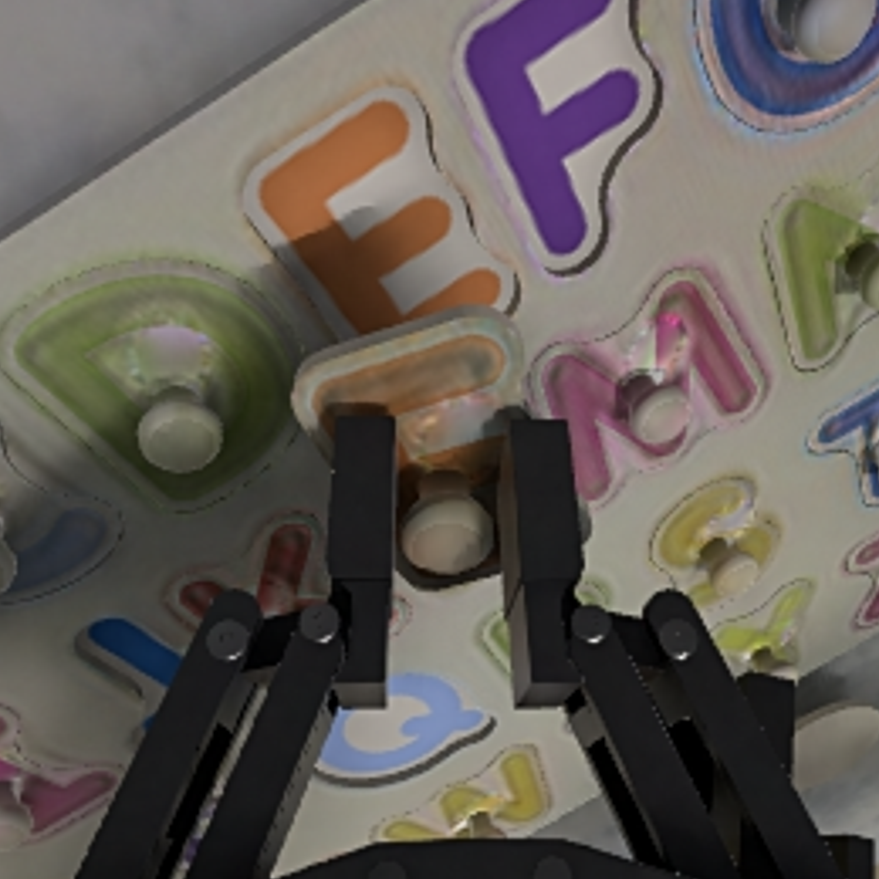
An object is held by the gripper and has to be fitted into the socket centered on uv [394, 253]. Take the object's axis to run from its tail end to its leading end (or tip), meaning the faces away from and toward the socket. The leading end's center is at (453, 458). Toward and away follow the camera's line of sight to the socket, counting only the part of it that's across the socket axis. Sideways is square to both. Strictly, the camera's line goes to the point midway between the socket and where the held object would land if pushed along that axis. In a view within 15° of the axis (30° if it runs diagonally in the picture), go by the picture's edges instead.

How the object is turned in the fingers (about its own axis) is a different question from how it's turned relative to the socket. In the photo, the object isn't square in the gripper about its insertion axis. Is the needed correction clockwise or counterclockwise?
Clockwise

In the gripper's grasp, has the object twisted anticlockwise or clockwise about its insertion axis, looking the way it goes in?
Anticlockwise

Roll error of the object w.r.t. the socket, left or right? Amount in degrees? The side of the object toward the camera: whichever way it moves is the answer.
right, 8°

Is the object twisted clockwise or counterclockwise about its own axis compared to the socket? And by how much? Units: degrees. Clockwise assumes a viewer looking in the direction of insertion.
clockwise, 8°

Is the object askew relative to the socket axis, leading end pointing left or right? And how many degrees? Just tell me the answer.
right, 15°

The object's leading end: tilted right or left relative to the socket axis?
right

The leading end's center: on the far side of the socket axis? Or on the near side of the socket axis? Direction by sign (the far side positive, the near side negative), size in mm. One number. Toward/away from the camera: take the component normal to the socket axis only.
13.0

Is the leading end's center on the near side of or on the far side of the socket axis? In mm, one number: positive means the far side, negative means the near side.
13.0

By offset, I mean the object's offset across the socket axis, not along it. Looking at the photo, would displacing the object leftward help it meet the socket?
No

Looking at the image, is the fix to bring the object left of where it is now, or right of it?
The fix is to bring it right.

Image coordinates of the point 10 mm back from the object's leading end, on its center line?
(456, 507)

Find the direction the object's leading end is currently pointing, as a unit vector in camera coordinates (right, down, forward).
[-0.05, -0.69, 0.73]

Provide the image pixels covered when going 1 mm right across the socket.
6.3

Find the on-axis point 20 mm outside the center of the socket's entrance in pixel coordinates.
(430, 308)

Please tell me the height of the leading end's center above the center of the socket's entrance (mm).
35.6 mm

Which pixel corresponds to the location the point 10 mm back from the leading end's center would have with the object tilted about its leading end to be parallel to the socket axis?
(476, 501)

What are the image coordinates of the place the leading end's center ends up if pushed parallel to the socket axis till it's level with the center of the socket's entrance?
(389, 338)
